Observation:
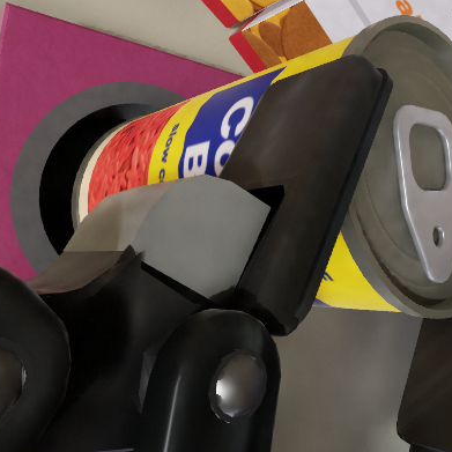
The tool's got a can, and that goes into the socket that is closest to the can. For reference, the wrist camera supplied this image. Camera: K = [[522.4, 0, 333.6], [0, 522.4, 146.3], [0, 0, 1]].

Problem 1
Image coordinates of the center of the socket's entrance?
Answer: [142, 194]
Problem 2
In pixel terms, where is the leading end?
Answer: [165, 204]
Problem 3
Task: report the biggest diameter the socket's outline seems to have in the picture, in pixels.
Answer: 187
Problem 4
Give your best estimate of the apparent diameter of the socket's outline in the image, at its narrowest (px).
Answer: 183
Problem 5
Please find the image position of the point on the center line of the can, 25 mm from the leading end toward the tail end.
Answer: [215, 196]
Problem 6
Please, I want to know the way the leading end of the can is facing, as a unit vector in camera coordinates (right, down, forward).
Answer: [-0.74, 0.15, 0.66]
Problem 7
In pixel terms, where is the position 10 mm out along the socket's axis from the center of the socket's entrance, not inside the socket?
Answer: [157, 192]
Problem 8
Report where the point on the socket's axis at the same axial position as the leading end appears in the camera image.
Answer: [147, 193]
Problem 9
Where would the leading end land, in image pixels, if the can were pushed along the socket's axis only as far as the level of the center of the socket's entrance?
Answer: [160, 204]
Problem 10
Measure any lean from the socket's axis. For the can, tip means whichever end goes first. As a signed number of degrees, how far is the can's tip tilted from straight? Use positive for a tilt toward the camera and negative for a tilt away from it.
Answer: +5°
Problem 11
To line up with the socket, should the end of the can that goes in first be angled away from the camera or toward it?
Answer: away
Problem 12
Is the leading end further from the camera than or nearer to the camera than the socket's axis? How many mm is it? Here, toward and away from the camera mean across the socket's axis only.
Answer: 5.1 mm further
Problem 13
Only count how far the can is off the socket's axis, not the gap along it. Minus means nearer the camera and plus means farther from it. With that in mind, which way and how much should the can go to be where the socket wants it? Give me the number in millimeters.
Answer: -5.1 mm
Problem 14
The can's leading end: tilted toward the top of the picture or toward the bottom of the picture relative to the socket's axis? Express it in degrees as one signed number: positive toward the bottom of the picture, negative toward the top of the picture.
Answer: +1
